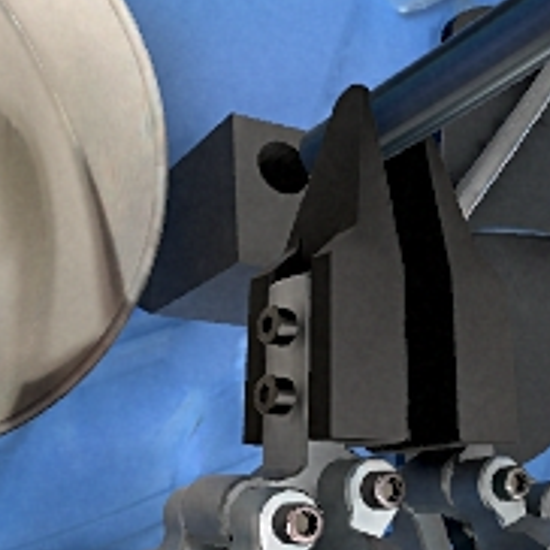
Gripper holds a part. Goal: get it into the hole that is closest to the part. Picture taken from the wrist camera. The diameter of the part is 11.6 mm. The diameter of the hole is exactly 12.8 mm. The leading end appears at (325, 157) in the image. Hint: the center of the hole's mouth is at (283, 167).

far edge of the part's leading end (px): (343, 143)
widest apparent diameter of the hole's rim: 59 px
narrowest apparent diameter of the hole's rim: 45 px
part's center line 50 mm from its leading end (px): (535, 24)
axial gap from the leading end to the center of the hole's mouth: 2.77 cm
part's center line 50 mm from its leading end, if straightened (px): (514, 7)
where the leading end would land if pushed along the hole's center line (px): (251, 211)
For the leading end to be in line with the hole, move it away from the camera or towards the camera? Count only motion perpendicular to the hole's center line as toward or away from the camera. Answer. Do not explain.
away
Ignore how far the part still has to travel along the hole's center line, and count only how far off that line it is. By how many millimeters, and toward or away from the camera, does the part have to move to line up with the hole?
14.3 mm away from the camera.
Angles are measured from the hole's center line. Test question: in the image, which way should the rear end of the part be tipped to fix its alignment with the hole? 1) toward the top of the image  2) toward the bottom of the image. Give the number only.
1
